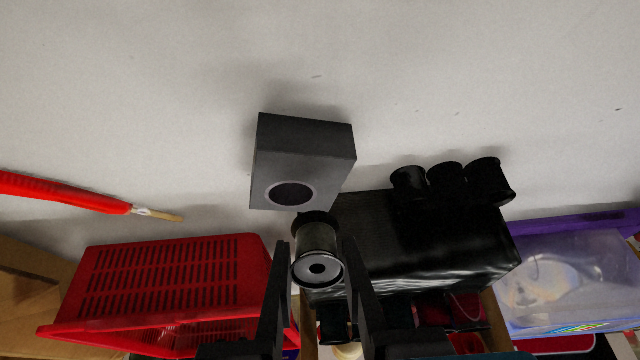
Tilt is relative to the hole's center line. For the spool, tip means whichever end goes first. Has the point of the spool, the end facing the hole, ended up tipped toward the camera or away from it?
Away from it
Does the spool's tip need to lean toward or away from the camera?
It needs to lean toward the camera.
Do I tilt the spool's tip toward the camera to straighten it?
Yes.
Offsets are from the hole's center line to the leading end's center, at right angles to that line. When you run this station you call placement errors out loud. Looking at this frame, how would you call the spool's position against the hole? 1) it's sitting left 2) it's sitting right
2
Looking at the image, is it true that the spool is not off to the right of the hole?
No
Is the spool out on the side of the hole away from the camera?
No
